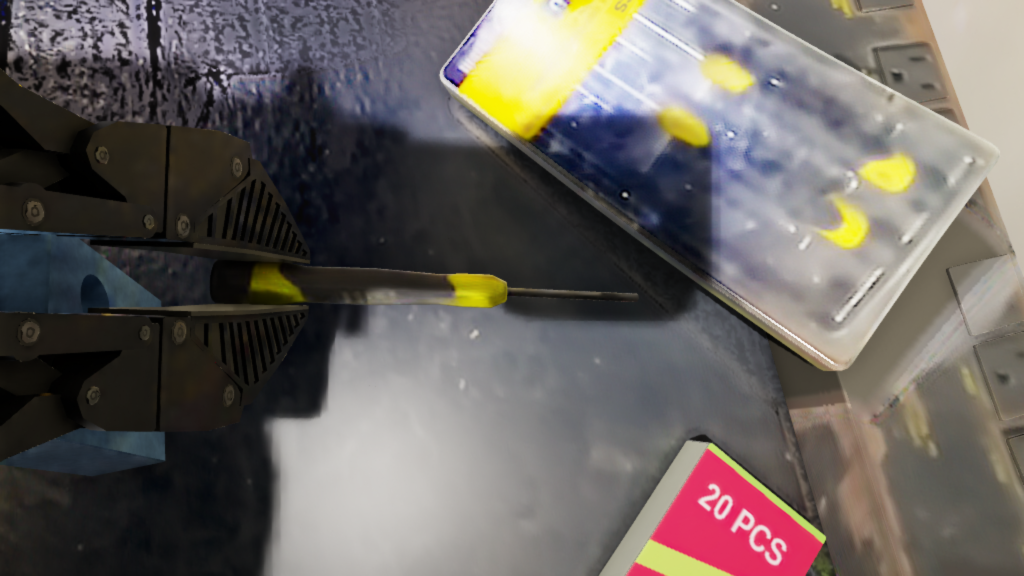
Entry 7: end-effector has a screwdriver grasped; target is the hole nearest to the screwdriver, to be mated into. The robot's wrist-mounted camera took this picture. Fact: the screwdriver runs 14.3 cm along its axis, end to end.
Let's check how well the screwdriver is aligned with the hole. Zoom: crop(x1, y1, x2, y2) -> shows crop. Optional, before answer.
crop(60, 110, 480, 530)
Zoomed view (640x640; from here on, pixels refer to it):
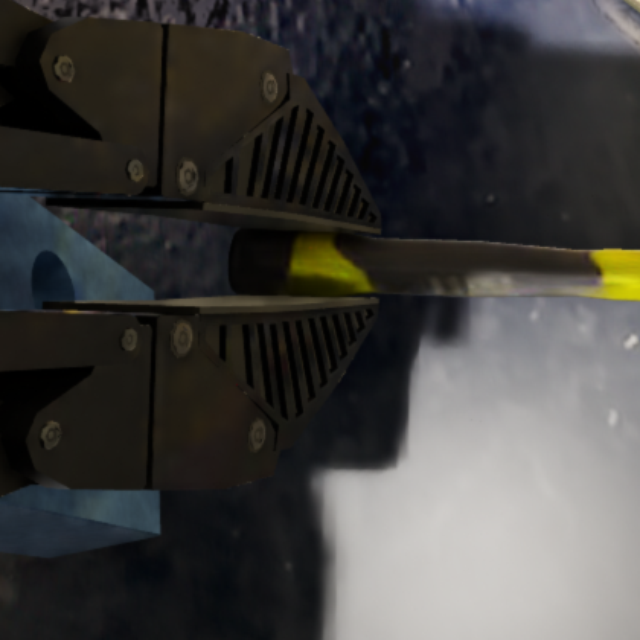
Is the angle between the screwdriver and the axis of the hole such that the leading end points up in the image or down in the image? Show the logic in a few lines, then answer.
Leading end at (238, 260)
50 mm back along its center line: (478, 270)
If it were straight, that would be at (475, 223)
The difference has a component of 47.0 px down in the image
At about 4.53 px/mm, that's 47.0 / 4.53 = 10.4 mm
Its rear end leans asin(10.4 / 50) = 12° that way, so its leading end points up in the image
Answer: up
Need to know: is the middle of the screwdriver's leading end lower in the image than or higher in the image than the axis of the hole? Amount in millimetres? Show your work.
Leading end at (238, 260), hole at (53, 292)
Gap along the axis ≈ 36.4 mm
Pushed straight in, it lands at (52, 290)
Its miss has a component of 2.3 px up in the image
Scale that way ≈ 4.87 px/mm
Offset = 2.3 / 4.87 = 0.5 mm
Answer: 0.5 mm higher
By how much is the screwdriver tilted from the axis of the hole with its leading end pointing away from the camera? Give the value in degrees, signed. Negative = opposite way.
1
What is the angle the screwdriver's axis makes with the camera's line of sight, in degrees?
73
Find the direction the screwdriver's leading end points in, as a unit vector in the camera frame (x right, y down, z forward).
[-0.99, -0.04, -0.16]
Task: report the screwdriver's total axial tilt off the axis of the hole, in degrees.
12
